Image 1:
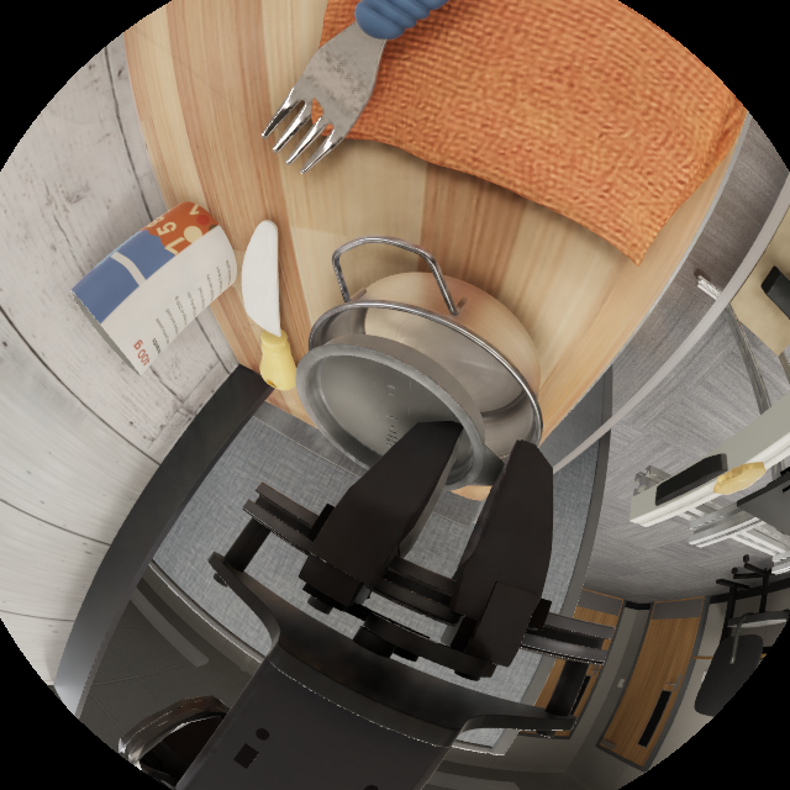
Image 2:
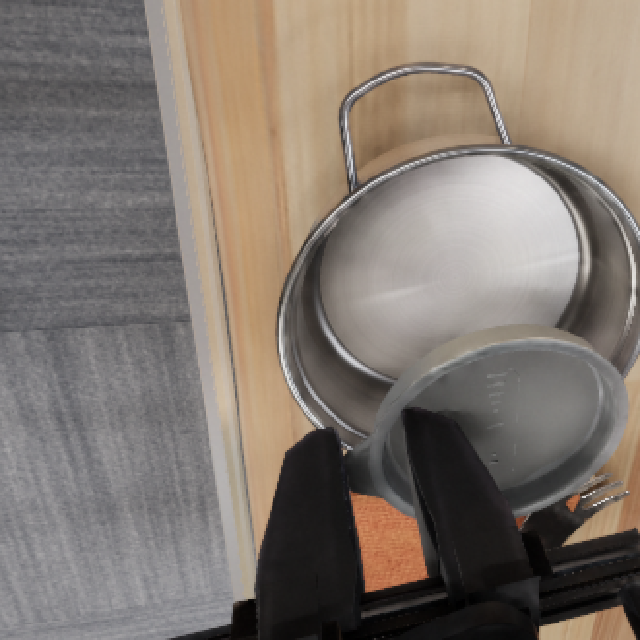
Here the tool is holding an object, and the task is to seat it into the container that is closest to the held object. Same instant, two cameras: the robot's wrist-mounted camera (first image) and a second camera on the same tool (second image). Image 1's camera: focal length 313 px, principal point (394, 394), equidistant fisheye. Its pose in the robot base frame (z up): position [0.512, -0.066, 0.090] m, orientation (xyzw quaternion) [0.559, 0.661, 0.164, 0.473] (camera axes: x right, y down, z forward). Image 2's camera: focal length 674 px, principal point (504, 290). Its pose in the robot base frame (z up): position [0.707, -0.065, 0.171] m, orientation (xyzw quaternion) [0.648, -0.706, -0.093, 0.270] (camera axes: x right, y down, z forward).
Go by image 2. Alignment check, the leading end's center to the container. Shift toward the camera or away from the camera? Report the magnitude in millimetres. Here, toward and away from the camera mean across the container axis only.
16.1 mm toward
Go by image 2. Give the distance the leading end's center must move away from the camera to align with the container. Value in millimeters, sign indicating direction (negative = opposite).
-16.1
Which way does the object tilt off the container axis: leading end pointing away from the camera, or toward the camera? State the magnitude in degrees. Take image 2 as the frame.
7 deg toward
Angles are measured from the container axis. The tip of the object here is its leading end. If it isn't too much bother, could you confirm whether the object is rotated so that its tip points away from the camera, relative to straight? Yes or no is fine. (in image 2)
No
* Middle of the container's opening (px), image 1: (413, 408)
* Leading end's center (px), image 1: (392, 413)
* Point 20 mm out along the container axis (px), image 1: (390, 451)
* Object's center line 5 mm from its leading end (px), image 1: (385, 424)
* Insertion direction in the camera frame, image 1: [0.44, -0.75, 0.50]
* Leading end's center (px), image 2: (496, 418)
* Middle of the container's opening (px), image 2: (478, 332)
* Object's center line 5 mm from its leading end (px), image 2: (501, 433)
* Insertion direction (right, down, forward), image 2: [-0.26, -0.48, 0.84]
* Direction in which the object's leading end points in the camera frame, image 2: [-0.26, -0.59, 0.77]
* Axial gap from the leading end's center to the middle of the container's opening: 14.1 mm
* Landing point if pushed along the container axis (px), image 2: (482, 384)
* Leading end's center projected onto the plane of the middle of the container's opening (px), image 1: (411, 381)
